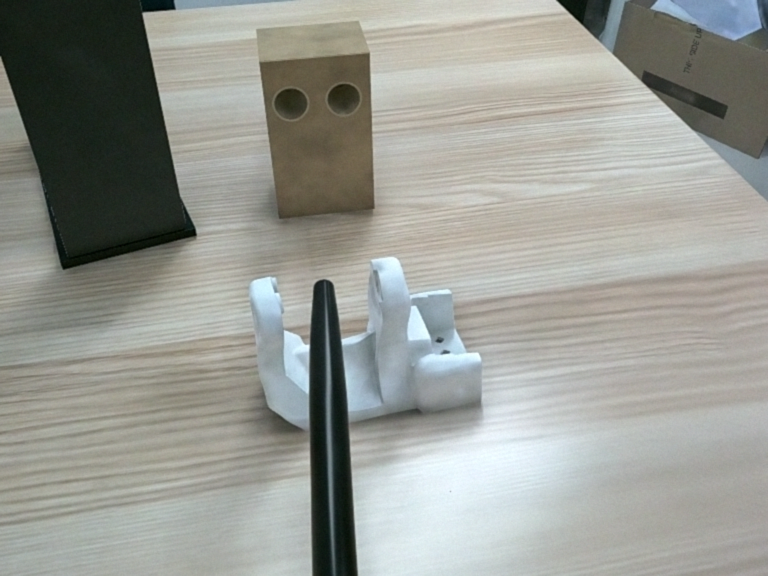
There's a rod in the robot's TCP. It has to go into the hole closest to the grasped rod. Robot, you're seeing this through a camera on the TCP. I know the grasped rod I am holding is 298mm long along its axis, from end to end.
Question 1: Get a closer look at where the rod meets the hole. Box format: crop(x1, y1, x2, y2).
crop(60, 0, 500, 440)
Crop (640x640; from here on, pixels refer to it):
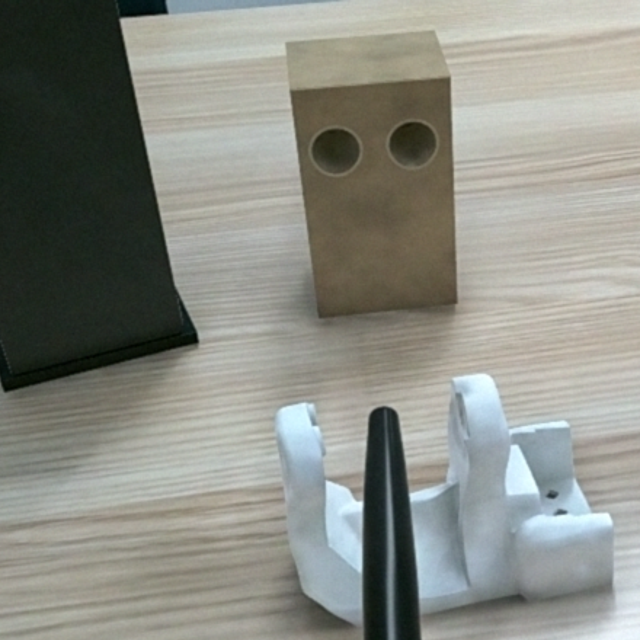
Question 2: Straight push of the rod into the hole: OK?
No. Tilt the rod's tail end 5° to the right and 6° nearer to the camera, pivoting on its leading end. Shift the rod 2 mm to the left. Then slide it straight in.
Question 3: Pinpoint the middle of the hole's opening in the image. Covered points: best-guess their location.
x=335, y=151
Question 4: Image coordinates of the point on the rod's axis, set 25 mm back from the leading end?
x=386, y=493
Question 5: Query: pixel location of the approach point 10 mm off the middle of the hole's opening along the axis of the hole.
x=338, y=165
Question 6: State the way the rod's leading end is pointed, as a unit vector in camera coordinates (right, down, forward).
[-0.08, -0.72, 0.69]
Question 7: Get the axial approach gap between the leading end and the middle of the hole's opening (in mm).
135
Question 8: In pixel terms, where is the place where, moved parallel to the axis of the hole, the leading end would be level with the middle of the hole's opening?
x=342, y=150
